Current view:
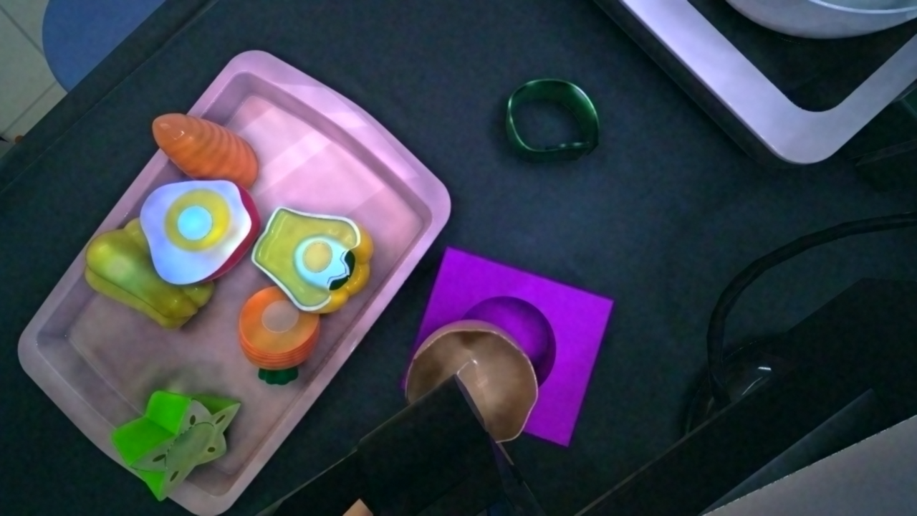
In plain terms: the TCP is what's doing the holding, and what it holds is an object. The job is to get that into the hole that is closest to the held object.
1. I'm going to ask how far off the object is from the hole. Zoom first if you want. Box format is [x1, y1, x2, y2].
[300, 160, 610, 470]
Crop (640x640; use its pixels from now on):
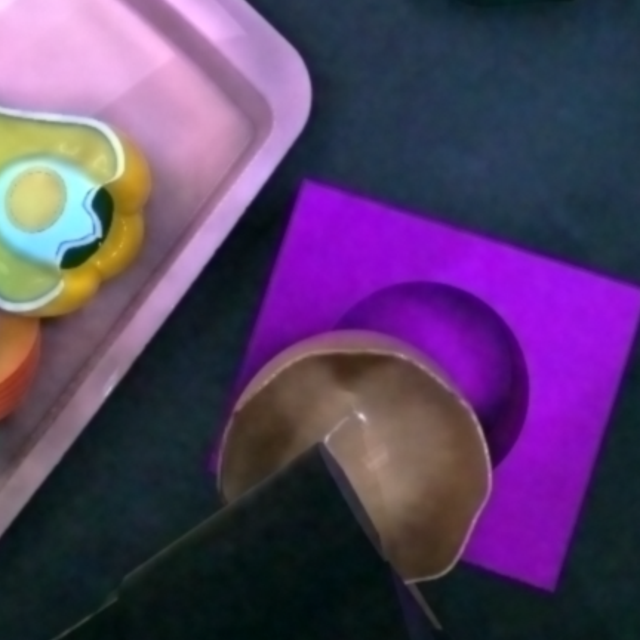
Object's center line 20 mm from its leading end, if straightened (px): (352, 426)

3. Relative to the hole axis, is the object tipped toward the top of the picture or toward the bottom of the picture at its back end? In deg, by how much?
Down, 12°
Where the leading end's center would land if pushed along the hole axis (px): (353, 394)
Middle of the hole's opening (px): (421, 387)

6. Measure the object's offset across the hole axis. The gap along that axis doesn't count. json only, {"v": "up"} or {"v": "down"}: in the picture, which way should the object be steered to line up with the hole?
{"v": "up"}

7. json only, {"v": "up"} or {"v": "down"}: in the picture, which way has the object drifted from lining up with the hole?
{"v": "down"}
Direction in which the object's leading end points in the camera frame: [0.03, -0.17, 0.98]
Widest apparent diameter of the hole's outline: 216 px
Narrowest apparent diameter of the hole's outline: 211 px
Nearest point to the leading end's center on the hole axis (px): (423, 393)
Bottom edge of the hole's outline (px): (422, 495)
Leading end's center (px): (352, 400)
